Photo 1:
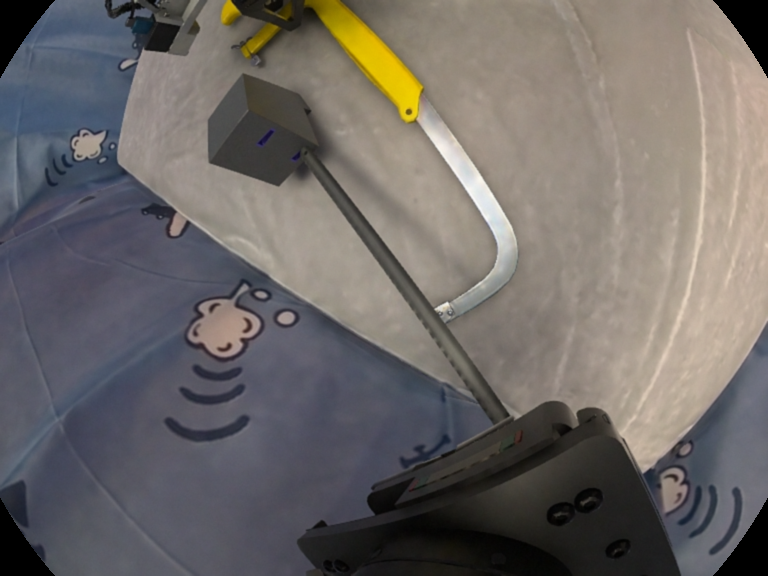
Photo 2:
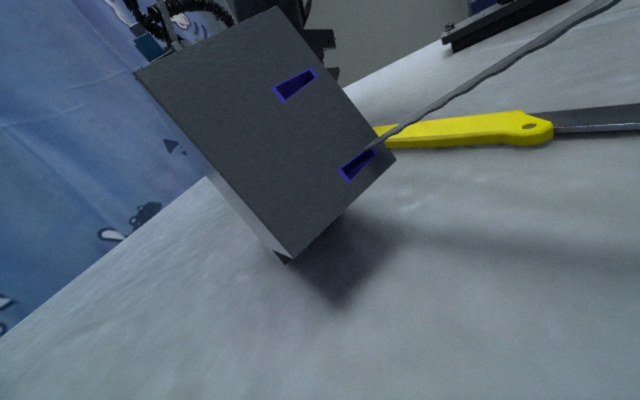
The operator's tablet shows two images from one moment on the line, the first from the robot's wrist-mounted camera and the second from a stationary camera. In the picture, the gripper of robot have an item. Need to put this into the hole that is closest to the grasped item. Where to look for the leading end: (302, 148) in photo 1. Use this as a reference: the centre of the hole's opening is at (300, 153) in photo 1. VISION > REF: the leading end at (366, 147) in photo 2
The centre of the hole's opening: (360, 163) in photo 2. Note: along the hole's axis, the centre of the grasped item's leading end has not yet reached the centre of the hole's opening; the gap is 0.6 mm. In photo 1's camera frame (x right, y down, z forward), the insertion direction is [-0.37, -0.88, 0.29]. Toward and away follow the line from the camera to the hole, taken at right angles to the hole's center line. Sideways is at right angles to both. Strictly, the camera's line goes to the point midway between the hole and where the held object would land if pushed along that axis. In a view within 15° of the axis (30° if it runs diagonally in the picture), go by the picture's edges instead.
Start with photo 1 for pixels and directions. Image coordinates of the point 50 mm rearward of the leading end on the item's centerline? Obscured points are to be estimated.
(331, 187)
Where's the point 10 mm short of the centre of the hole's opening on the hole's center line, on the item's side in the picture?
(303, 162)
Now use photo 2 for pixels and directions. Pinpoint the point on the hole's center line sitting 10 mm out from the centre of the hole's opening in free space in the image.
(375, 154)
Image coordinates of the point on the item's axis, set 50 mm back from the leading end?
(554, 31)
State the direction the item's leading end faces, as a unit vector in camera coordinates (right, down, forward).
[-0.48, 0.21, 0.85]
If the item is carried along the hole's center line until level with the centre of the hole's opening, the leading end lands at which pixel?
(365, 148)
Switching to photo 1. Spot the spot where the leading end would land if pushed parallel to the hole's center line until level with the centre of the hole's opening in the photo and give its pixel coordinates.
(302, 148)
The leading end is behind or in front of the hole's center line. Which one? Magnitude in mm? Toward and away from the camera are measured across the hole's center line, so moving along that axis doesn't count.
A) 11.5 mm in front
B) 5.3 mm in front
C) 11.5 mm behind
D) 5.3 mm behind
B
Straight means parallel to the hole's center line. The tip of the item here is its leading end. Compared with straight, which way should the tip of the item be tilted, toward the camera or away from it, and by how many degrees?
Toward the camera, 3.0°
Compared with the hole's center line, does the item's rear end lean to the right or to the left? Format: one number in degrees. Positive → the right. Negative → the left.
11.4
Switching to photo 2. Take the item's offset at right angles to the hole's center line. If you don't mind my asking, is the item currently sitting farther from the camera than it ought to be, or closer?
farther
